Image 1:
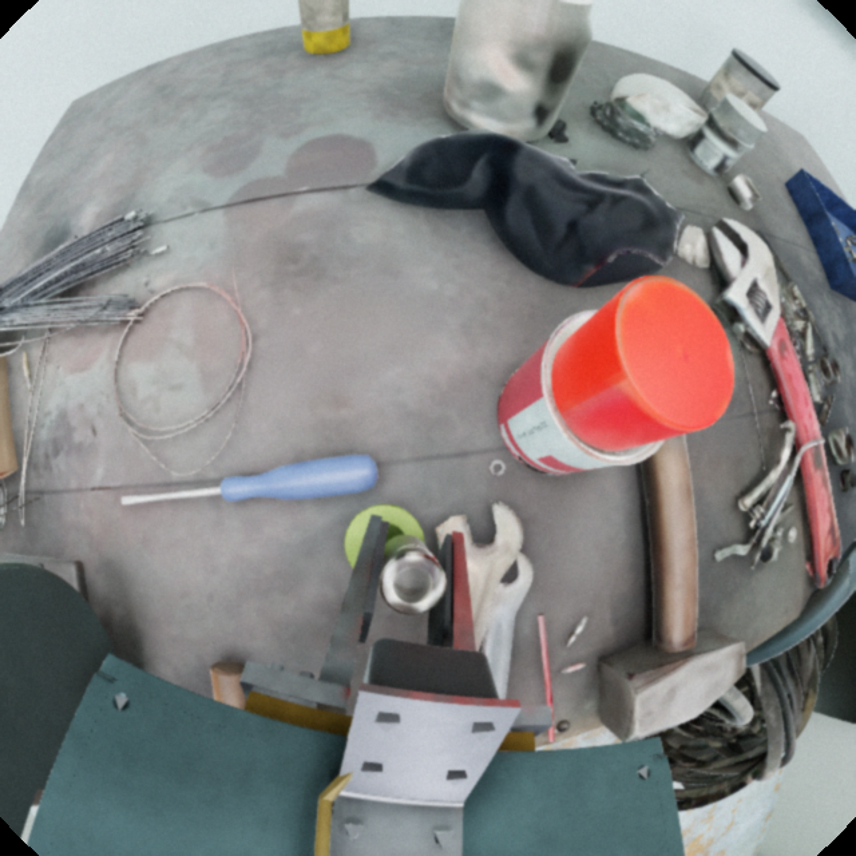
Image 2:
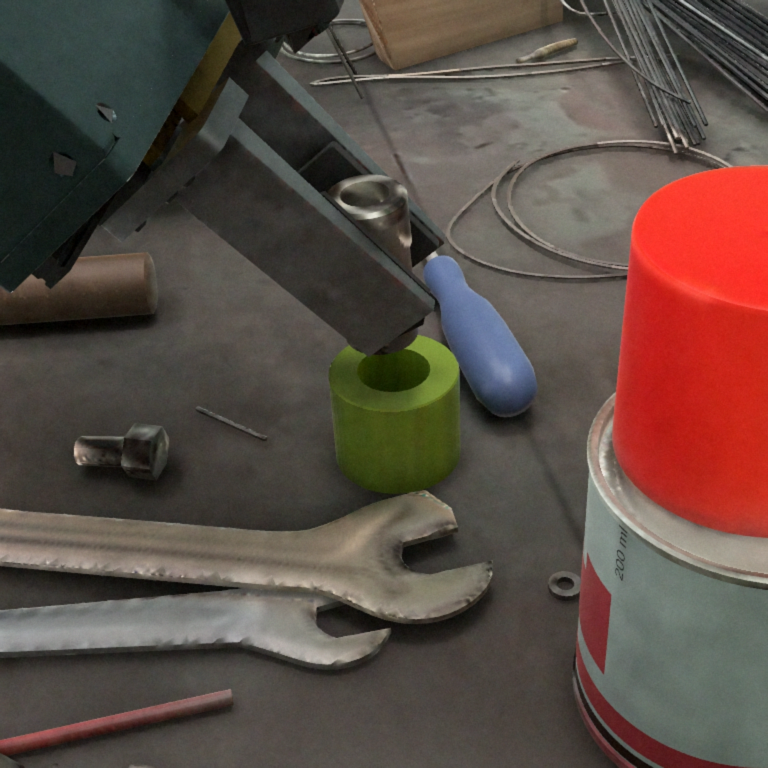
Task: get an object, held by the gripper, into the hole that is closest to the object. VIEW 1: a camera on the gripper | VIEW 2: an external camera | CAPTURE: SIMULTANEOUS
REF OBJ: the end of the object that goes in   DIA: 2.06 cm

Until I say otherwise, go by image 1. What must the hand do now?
Swing the object's rear end 3° toward the top of the picture, pivoting on its leading end. Shift the object 9.1 mm left and 3.1 mm toward the top of the picture. Then guide it straight in.
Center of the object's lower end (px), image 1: (405, 557)
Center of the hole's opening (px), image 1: (384, 544)
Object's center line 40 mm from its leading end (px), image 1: (413, 581)
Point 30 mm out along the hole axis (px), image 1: (383, 553)
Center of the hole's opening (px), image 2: (393, 369)
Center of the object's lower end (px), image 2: (381, 332)
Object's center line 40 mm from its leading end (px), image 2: (367, 208)
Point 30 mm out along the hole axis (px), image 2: (388, 283)
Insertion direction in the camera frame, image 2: [0.05, 0.80, 0.60]
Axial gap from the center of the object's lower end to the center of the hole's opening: 19.9 mm
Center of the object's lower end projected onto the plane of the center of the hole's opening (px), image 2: (385, 389)
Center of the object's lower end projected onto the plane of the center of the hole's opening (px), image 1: (403, 551)
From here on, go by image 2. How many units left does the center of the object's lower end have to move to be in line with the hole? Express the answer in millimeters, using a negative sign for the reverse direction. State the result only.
-2.7
